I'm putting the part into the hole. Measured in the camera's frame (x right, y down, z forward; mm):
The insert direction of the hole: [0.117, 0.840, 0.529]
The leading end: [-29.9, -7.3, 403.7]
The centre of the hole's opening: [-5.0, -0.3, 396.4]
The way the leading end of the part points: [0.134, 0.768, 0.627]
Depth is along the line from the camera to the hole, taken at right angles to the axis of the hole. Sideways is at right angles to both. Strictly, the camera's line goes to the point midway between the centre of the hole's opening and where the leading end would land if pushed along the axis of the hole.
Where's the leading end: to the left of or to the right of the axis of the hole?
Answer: Left
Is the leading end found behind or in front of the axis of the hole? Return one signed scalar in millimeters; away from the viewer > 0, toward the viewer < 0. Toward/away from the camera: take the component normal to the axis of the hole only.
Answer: 12.9
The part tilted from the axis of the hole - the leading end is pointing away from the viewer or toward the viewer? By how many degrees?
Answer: Away, 7°
